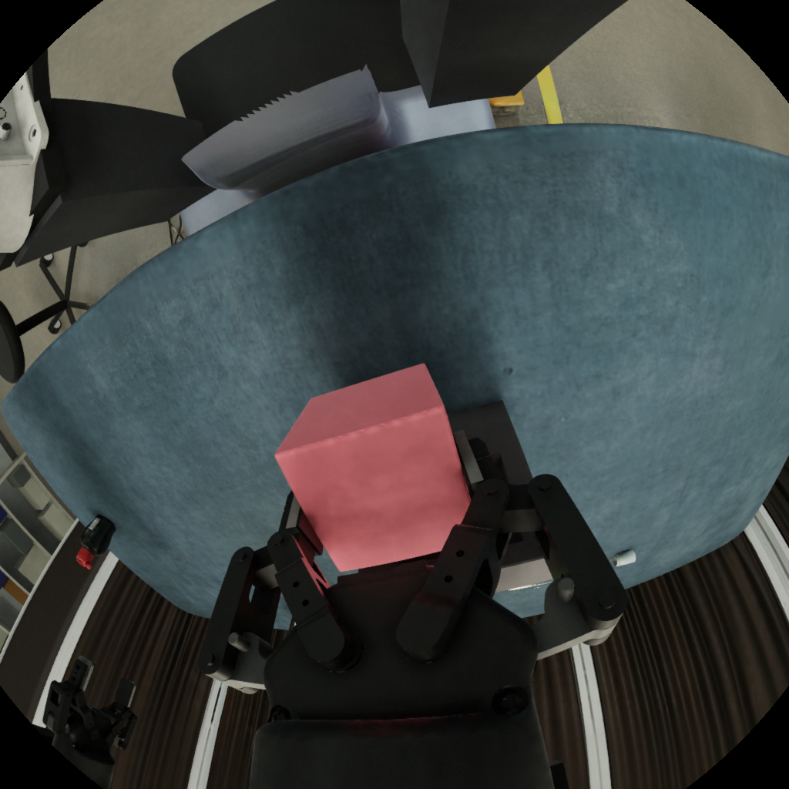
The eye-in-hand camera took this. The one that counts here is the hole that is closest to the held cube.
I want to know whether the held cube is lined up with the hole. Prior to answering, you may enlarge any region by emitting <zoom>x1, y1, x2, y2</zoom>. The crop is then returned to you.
<zoom>180, 280, 570, 670</zoom>
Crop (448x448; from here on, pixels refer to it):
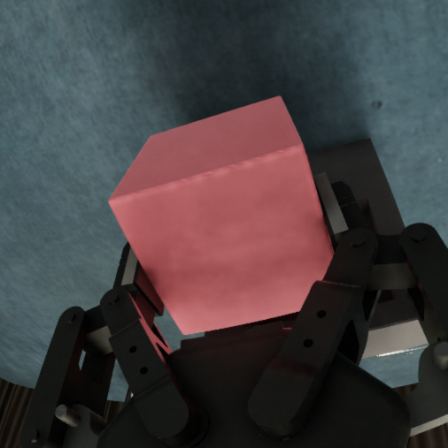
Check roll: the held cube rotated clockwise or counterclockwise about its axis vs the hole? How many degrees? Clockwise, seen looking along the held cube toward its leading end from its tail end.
6° counterclockwise
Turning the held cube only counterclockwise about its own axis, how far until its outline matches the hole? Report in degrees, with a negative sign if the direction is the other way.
-6
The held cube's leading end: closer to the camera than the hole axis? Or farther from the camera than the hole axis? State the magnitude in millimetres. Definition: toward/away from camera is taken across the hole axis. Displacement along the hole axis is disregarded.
3 mm closer
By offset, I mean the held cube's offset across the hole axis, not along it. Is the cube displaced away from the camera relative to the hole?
No
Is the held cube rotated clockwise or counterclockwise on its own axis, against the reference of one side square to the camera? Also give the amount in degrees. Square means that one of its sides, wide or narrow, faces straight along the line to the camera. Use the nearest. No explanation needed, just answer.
12° clockwise
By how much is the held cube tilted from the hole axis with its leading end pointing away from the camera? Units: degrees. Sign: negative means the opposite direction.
-12
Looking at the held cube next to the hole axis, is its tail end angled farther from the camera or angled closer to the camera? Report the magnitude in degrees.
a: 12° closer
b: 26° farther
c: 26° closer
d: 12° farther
d
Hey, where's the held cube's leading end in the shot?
[259, 270]
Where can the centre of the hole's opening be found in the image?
[312, 257]
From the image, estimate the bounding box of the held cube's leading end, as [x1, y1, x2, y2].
[182, 215, 344, 336]
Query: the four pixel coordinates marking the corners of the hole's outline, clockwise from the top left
[247, 223], [367, 196], [396, 299], [242, 327]
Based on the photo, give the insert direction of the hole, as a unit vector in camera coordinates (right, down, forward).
[0.30, 0.82, 0.49]
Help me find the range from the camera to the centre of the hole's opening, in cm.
20.0 cm
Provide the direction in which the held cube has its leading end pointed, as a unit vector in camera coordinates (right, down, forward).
[0.30, 0.90, 0.30]
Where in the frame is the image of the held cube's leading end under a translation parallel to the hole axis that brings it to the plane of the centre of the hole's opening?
[264, 281]
